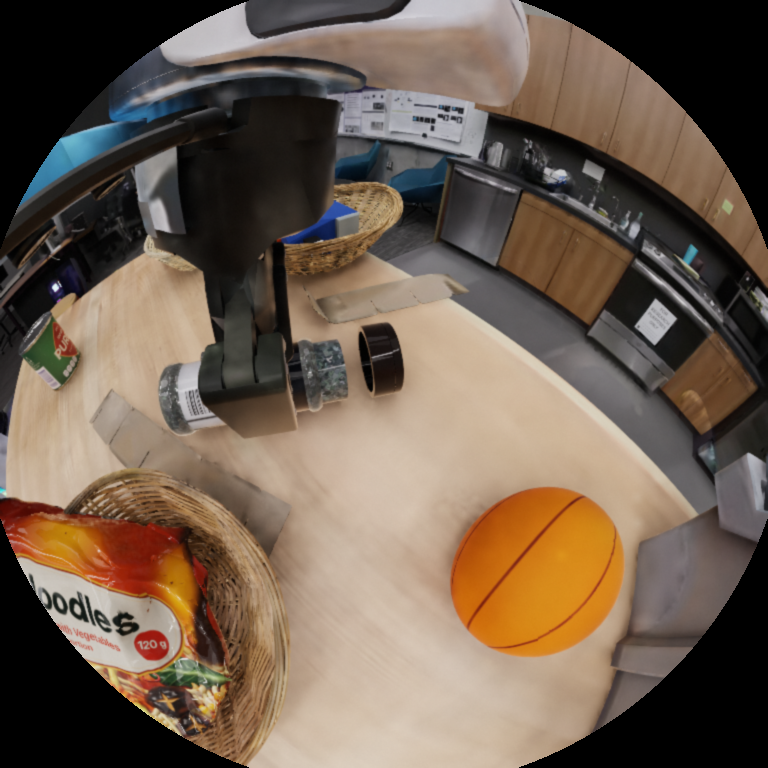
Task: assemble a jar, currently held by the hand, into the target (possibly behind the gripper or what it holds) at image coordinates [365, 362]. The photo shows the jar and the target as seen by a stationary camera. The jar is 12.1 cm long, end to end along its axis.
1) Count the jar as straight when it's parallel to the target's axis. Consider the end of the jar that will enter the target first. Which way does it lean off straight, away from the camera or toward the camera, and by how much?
Away from the camera, 5°

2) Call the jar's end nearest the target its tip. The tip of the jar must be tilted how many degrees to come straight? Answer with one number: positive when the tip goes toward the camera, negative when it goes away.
+5°

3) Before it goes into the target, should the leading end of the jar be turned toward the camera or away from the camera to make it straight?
toward

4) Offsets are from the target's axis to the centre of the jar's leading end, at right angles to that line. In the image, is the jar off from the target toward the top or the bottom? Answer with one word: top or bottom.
bottom

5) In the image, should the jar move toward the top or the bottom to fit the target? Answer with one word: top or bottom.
top

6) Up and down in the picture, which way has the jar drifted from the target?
Down
